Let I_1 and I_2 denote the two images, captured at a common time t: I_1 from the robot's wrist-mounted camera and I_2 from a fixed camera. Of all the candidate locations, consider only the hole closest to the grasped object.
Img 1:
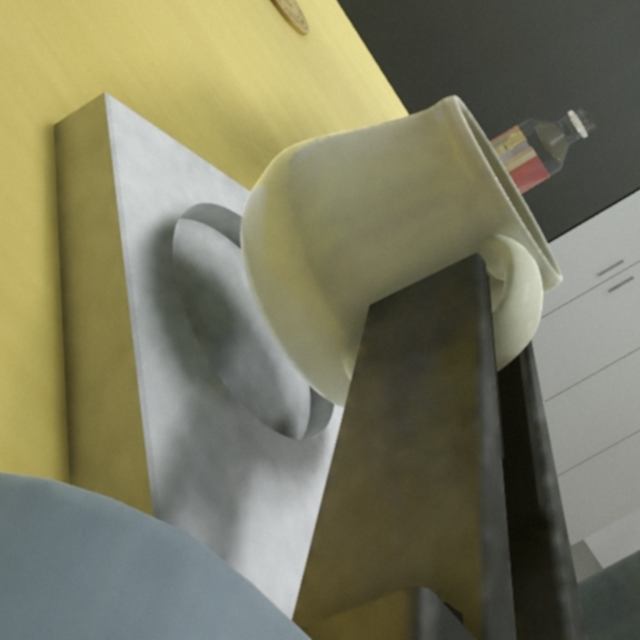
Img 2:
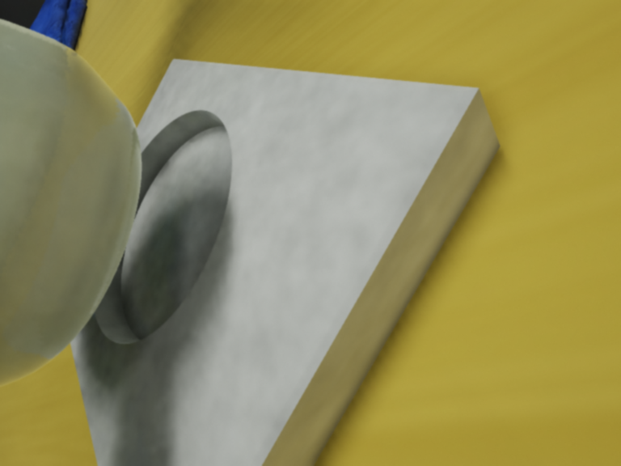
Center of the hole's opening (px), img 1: [262, 313]
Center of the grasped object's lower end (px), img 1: [306, 301]
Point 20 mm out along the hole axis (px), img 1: [313, 282]
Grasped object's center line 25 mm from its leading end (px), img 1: [376, 261]
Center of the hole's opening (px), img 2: [151, 217]
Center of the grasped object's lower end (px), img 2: [82, 232]
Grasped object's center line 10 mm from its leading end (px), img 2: [40, 222]
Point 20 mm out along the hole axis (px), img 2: [88, 195]
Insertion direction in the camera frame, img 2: [0.61, 0.30, 0.74]
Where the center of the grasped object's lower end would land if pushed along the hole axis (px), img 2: [148, 250]
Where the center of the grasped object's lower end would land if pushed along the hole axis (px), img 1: [253, 333]
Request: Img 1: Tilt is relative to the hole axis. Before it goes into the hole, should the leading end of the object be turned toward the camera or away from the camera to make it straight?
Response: toward
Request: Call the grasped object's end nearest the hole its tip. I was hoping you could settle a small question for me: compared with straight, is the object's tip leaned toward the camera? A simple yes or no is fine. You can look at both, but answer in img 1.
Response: No
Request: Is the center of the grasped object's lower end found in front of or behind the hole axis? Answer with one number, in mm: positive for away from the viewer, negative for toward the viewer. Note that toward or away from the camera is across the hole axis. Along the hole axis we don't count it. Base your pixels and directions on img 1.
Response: -12.2
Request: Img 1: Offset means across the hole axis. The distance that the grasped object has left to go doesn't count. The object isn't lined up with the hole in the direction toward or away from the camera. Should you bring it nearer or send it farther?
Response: Farther
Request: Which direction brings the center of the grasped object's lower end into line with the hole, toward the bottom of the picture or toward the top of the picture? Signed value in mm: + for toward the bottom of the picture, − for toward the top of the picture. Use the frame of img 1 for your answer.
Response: -4.0
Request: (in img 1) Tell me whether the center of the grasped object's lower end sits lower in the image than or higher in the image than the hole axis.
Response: Lower
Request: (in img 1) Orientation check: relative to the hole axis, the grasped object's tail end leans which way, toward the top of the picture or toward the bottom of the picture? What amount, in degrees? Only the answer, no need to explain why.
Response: 1° down
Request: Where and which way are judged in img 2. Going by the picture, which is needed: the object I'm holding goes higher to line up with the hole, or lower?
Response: higher
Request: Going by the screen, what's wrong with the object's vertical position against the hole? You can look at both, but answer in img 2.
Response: It's low
